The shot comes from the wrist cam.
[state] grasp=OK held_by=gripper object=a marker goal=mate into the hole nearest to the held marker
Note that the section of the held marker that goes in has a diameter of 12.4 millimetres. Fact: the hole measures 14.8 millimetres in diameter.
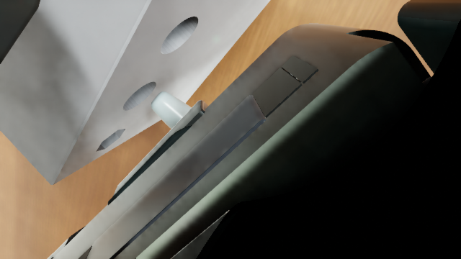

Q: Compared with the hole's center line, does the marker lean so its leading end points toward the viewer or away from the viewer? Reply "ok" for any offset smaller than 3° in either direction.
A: Toward

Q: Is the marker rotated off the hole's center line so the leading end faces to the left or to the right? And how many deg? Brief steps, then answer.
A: Leading end at [155, 97]
10 mm back along its center line: [177, 115]
If it were straight, that would be at [174, 117]
The difference has a component of 4.0 px to the right
At about 2.79 px/mm, that's 4.0 / 2.79 = 1.4 mm
Its rear end leans asin(1.4 / 10) = 8° that way, so its leading end points to the left
Final answer: Left, 8°

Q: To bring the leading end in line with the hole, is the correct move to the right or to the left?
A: Left
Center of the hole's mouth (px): [140, 96]
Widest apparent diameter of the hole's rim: 42 px
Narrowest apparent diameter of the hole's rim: 12 px
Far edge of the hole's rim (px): [144, 100]
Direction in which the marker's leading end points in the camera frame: [-0.72, -0.62, -0.32]
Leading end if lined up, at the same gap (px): [147, 104]
